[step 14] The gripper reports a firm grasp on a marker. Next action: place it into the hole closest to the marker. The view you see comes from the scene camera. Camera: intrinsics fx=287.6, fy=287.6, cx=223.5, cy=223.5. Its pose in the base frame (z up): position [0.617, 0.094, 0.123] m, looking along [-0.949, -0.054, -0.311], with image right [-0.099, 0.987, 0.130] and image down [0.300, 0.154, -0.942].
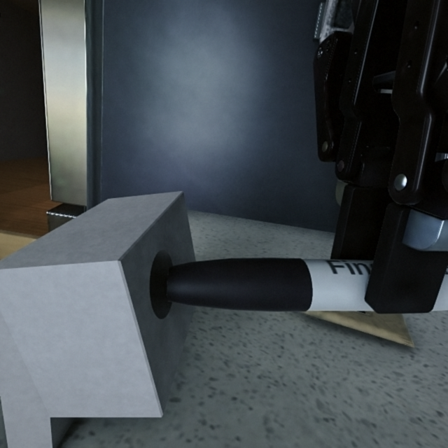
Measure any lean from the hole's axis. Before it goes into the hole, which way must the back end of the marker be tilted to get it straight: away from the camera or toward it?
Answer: The back end must be tilted 14° toward the camera.
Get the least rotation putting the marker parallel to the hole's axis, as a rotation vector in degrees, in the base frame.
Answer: [10, 3, -11]
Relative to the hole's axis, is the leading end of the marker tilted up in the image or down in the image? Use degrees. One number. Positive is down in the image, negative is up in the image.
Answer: -4
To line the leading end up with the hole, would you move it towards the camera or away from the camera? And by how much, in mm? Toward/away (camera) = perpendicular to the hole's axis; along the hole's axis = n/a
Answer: Away, 0.3 mm
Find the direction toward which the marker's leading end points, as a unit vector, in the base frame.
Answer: [0.19, -0.98, -0.07]
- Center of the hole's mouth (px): [163, 283]
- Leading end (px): [168, 283]
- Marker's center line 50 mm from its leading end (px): [298, 283]
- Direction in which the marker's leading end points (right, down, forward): [-0.99, -0.02, -0.10]
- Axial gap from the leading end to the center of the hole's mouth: 1.9 mm
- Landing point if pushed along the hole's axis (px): [163, 283]
